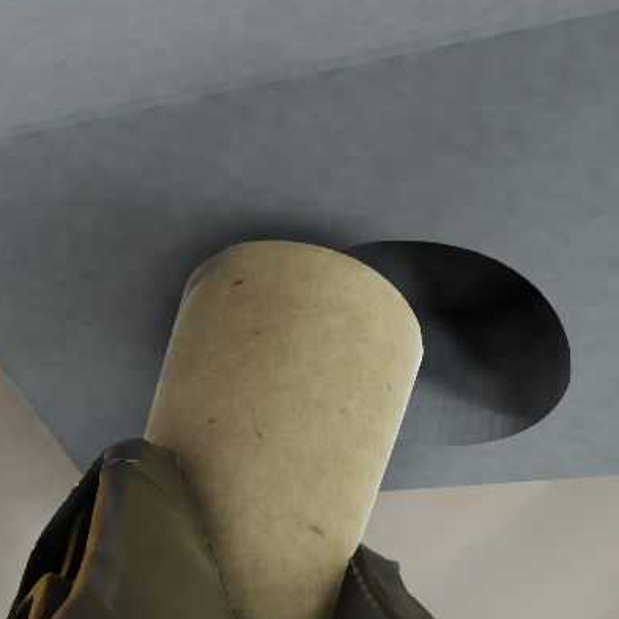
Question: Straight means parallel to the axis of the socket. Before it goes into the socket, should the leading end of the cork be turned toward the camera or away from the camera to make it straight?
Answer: away
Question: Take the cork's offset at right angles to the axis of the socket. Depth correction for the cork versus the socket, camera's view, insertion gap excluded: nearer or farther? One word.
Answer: farther
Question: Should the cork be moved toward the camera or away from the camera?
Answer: away from the camera
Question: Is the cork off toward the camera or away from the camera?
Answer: toward the camera
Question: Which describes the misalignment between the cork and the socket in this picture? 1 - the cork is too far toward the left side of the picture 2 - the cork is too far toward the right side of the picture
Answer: 1
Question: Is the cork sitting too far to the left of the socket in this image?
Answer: Yes
